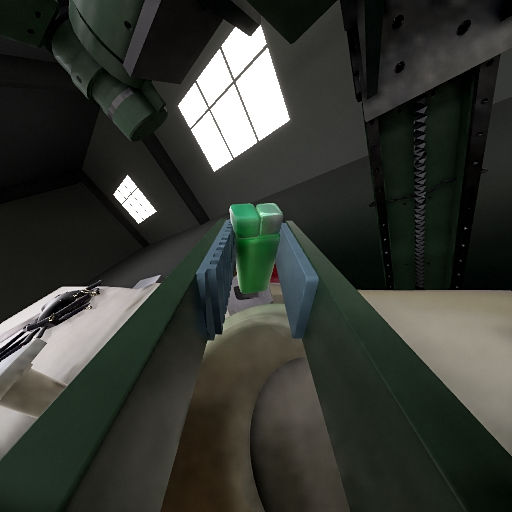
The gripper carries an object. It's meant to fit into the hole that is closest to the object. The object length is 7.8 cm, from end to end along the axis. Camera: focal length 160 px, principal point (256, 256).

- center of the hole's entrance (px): (248, 291)
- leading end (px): (252, 287)
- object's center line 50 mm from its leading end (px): (256, 250)
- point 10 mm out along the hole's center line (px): (248, 287)
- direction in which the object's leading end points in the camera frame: [-0.06, 0.56, 0.83]
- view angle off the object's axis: 23°
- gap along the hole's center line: 15.4 mm
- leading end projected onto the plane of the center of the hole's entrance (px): (252, 294)
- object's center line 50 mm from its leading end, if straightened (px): (255, 251)

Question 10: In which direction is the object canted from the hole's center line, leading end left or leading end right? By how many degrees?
left, 1°

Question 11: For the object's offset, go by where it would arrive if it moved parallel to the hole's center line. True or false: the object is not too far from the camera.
True

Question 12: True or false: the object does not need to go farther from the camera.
False

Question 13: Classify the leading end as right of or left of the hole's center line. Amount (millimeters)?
right, 3.5 mm

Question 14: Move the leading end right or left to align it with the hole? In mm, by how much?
left, 3.5 mm

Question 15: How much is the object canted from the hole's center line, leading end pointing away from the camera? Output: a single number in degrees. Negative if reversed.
0

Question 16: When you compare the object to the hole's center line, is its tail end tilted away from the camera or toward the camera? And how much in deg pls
0°
